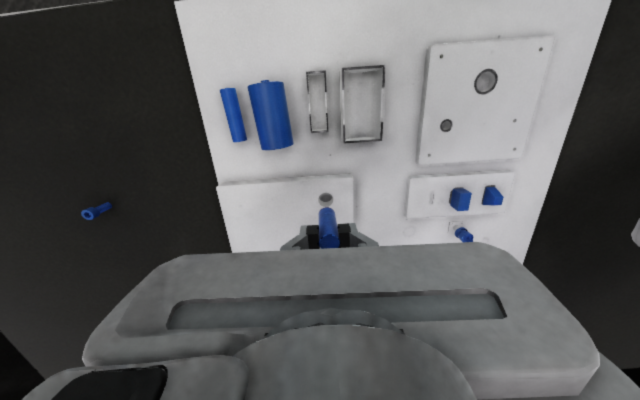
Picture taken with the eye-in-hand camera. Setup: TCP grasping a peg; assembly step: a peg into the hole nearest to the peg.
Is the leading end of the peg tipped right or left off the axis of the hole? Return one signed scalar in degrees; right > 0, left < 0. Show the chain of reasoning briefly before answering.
Leading end at [326, 214]
50 mm back along its center line: [329, 243]
If it were straight, that would be at [329, 243]
The difference has a component of 0.3 px right
At about 1.32 px/mm, that's 0.3 / 1.32 = 0.2 mm
Its back end leans asin(0.2 / 50) = 0° that way
=> 0
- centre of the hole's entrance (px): [325, 199]
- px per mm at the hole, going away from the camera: 0.8
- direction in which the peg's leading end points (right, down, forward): [-0.01, -0.37, 0.93]
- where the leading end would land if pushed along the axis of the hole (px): [325, 198]
